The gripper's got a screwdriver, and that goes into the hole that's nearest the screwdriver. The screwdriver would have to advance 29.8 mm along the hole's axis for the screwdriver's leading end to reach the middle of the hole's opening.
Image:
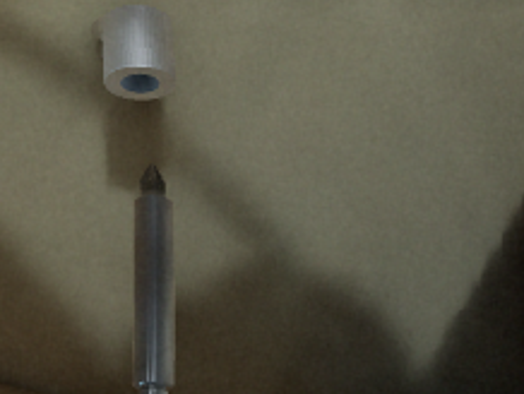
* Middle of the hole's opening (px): x=140, y=83
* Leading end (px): x=152, y=164
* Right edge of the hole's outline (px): x=159, y=83
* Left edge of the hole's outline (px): x=120, y=83
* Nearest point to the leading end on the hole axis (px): x=143, y=176
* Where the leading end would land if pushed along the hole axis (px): x=148, y=69
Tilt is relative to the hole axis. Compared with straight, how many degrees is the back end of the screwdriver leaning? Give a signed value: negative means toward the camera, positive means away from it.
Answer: -4.0°
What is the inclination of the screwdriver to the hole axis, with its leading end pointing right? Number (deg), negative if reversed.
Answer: 0.2
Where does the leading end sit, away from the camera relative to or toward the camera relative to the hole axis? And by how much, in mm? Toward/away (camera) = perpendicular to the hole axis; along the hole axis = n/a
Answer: 7.3 mm toward
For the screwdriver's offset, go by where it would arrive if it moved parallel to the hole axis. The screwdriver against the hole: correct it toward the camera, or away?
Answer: away
